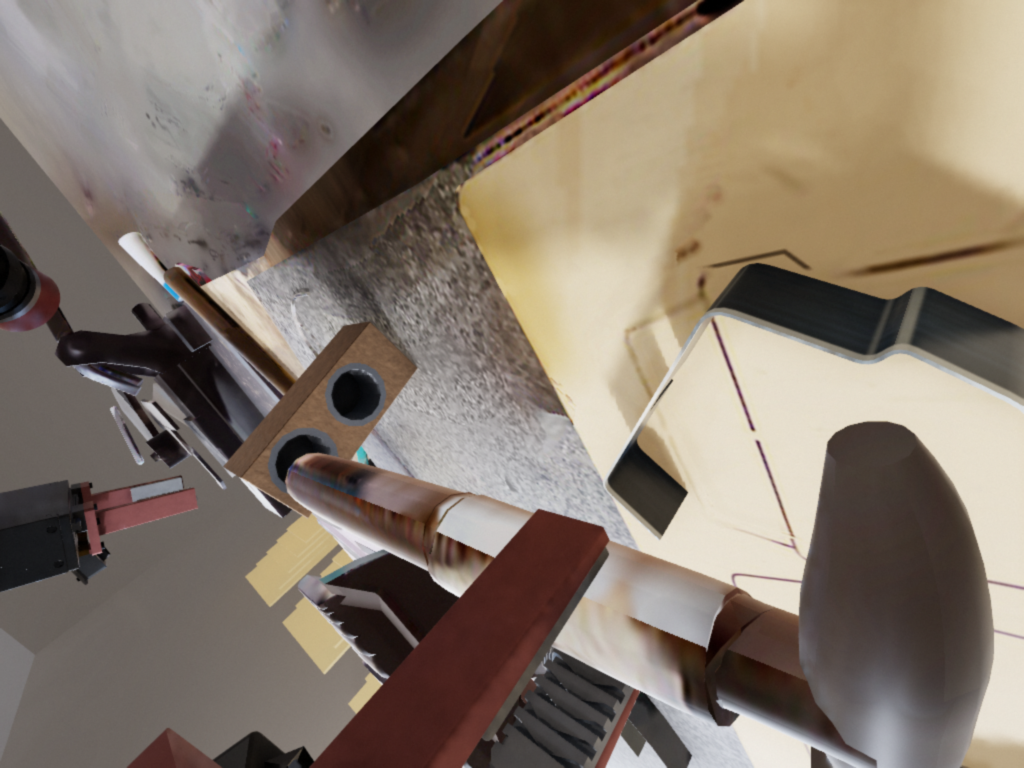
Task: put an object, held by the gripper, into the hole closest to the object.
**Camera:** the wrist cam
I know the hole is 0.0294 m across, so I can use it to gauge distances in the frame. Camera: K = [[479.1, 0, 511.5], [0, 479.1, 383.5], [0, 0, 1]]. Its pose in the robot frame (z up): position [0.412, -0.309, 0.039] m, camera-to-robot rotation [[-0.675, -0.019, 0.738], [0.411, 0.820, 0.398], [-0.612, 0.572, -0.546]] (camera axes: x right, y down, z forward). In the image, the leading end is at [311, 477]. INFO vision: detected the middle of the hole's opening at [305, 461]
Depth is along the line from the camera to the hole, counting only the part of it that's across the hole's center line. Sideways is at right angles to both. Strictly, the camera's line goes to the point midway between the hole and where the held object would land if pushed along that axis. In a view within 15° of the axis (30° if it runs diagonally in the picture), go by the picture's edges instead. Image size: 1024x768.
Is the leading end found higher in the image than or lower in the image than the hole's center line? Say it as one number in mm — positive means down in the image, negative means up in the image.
6
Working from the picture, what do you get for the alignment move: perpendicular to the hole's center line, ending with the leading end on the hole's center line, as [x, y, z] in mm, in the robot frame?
[0.0, -4.5, -4.6]
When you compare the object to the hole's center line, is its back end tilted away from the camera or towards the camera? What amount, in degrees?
0 degrees
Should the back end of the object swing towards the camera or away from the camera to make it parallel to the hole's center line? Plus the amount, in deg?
0 degrees
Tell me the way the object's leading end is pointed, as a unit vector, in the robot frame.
[1.00, 0.01, 0.00]
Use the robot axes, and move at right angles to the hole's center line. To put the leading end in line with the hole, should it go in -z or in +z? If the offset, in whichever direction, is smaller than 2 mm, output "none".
-z
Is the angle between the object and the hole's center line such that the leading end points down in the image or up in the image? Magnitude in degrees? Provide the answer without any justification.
0 degrees
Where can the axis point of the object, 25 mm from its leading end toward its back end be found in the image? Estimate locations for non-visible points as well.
[330, 485]
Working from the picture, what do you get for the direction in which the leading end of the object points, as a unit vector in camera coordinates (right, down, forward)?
[-0.67, -0.01, 0.74]
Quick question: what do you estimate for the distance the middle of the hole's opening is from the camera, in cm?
27.9 cm
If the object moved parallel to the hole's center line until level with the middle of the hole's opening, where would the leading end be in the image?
[302, 473]
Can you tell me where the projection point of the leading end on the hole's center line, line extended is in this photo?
[313, 465]
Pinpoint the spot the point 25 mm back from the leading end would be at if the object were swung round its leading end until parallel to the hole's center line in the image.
[330, 486]
